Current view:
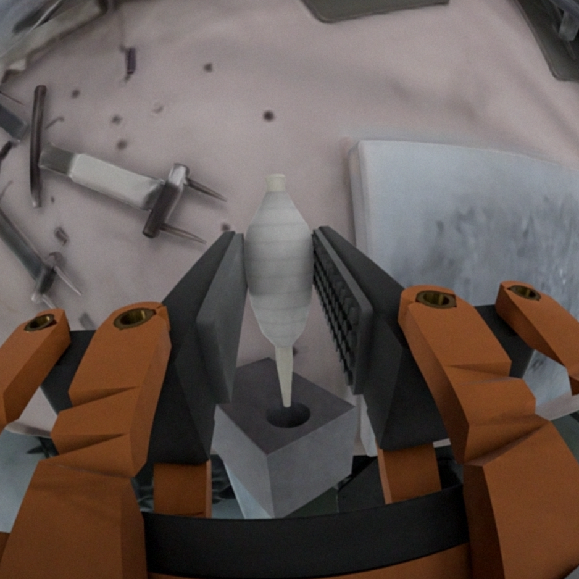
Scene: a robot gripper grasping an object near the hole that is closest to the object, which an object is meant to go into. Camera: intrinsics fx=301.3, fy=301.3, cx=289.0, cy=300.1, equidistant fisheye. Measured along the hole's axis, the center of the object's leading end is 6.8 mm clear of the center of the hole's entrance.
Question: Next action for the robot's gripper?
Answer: Shift the object 3 mm away from the viewer. Then guide it straight in.
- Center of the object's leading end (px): (287, 405)
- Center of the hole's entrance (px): (287, 413)
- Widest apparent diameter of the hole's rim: 46 px
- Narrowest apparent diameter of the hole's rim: 26 px
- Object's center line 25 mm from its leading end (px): (284, 351)
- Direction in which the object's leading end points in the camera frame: [0.04, 0.97, 0.25]
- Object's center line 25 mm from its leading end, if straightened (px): (284, 351)
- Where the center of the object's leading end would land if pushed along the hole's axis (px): (287, 417)
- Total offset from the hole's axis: 3 mm
